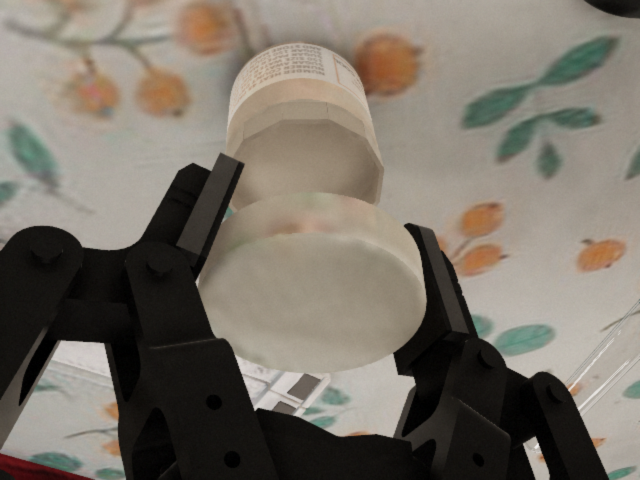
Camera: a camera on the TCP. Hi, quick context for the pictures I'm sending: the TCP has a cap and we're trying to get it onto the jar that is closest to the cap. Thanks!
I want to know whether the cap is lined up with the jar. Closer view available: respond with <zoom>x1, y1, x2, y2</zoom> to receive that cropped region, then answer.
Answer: <zoom>150, 40, 510, 400</zoom>
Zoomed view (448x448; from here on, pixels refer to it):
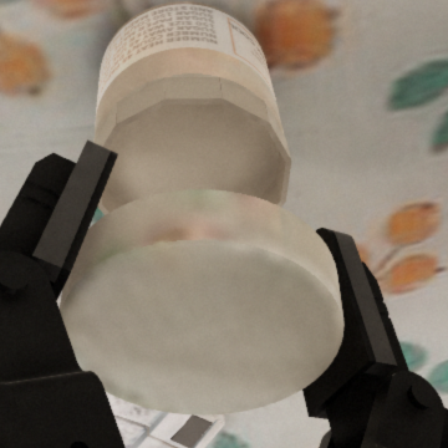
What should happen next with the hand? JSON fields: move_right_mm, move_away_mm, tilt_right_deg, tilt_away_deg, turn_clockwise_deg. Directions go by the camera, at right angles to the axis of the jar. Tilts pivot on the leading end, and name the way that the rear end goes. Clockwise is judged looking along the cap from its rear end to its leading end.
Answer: {"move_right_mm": -0.2, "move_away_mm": 0.7, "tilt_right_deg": 4, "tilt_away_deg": -1, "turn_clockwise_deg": 0}
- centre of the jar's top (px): (192, 183)
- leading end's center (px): (201, 291)
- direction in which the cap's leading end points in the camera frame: [0.00, -0.71, 0.70]
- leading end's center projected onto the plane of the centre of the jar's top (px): (192, 181)
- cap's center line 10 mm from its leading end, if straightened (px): (204, 329)
